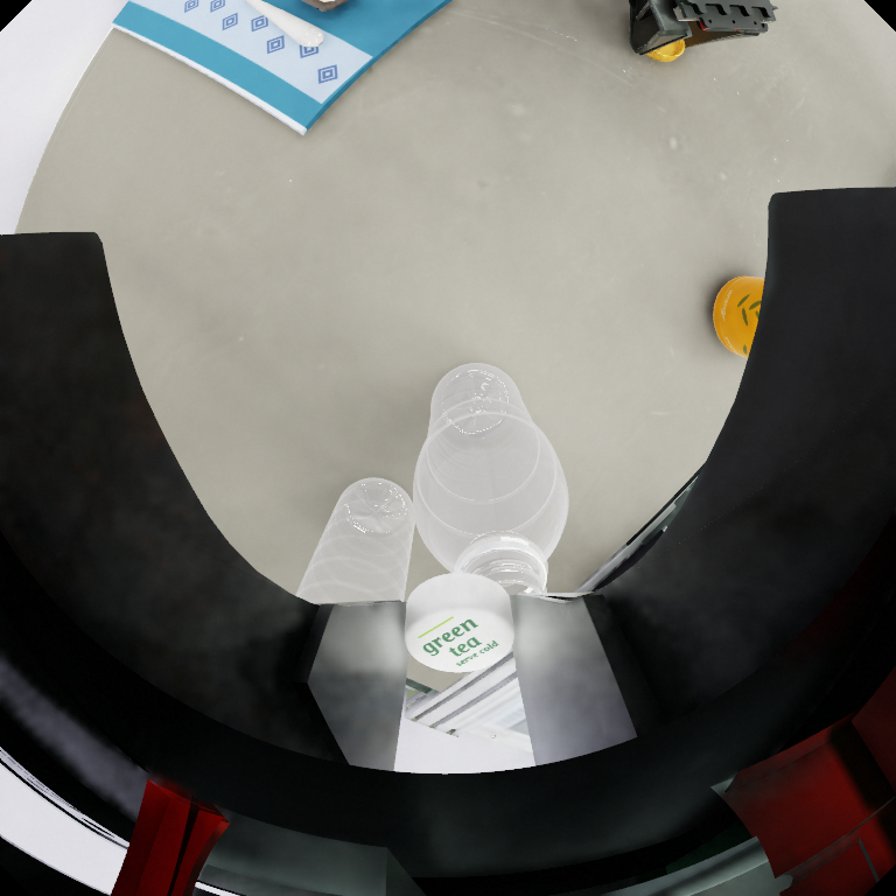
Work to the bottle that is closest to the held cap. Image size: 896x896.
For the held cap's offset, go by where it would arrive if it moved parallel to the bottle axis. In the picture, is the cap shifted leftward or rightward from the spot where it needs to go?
It's shifted leftward.
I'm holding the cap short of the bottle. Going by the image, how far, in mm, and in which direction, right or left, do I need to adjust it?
14.0 mm, right
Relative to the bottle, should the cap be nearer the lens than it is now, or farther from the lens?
Farther
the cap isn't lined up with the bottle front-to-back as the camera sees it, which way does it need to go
back, away from the camera
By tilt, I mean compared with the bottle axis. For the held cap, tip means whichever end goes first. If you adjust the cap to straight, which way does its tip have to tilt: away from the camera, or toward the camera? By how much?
Away from the camera, 2 degrees
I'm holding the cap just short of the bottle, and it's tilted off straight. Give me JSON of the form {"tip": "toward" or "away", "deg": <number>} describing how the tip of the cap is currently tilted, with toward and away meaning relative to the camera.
{"tip": "toward", "deg": 2}
